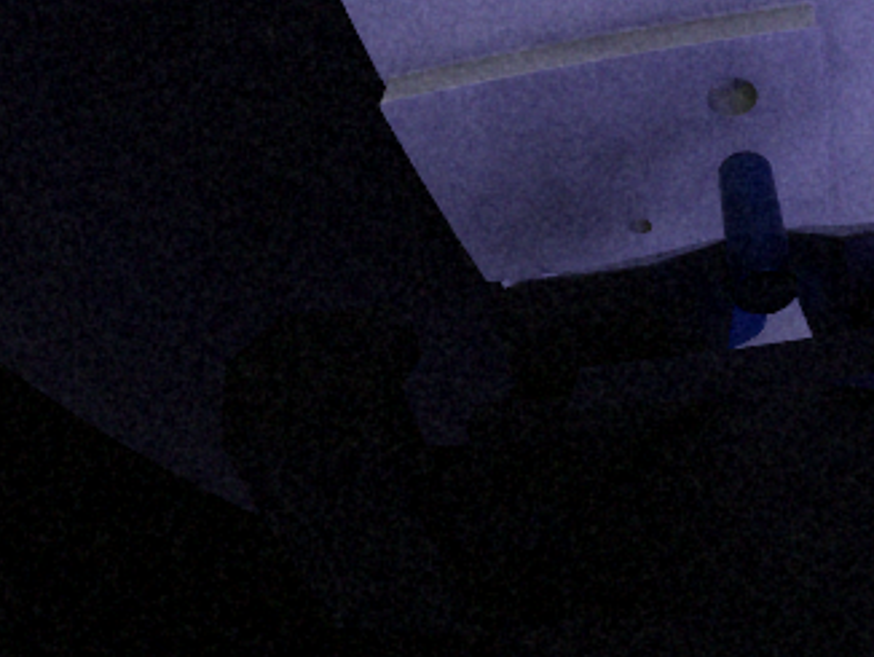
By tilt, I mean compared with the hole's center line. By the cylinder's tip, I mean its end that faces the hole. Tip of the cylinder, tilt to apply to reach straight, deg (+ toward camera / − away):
11°
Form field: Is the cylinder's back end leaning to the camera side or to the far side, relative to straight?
The back end leans 11° to the camera side.
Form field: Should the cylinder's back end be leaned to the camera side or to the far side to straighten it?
The back end should be leaned 11° to the far side.
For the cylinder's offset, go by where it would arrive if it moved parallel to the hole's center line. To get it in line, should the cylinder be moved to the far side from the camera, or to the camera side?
To the far side from the camera, 2.3 mm.
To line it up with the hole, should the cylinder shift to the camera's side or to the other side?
the other side
